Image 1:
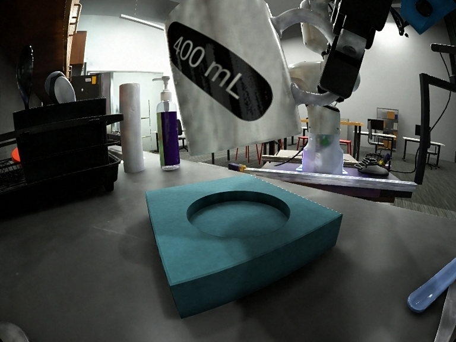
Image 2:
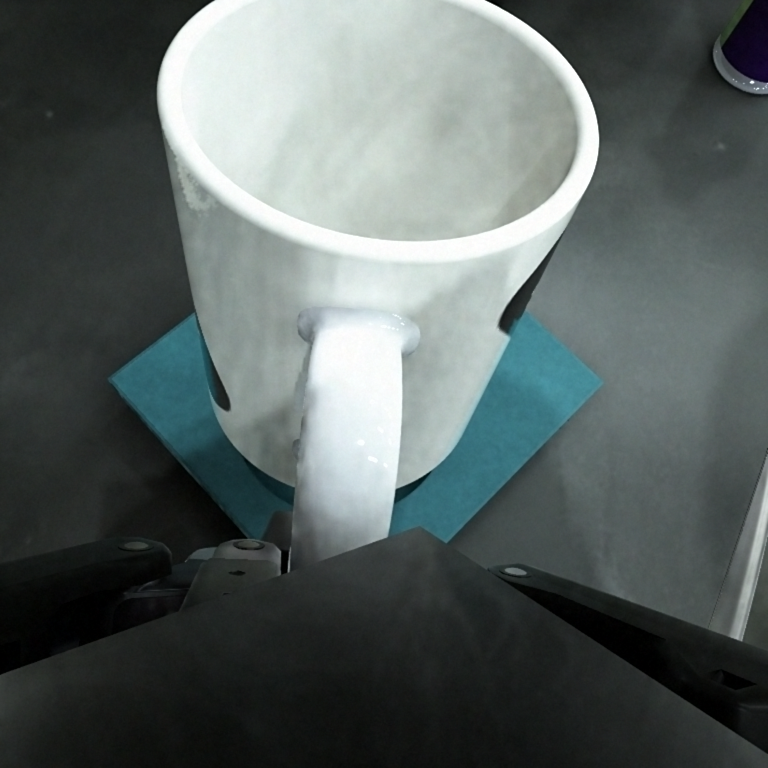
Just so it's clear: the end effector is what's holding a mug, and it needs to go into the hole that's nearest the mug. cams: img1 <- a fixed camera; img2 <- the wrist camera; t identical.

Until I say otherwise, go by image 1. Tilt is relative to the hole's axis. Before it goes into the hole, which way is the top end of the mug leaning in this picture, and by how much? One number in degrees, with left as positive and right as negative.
11°

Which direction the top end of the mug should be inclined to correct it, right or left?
It should be inclined to the right.

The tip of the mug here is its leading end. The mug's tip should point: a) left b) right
a

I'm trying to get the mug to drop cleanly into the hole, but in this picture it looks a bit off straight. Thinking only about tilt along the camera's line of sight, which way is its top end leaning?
Away from the camera

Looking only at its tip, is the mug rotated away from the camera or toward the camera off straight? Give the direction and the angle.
Toward the camera, 5°

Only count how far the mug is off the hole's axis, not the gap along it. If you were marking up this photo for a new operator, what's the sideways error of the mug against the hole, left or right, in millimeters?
Right, 6.5 mm

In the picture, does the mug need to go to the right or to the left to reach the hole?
It needs to go to the left.

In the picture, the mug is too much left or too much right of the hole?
Too much right

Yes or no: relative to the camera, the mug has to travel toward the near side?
No
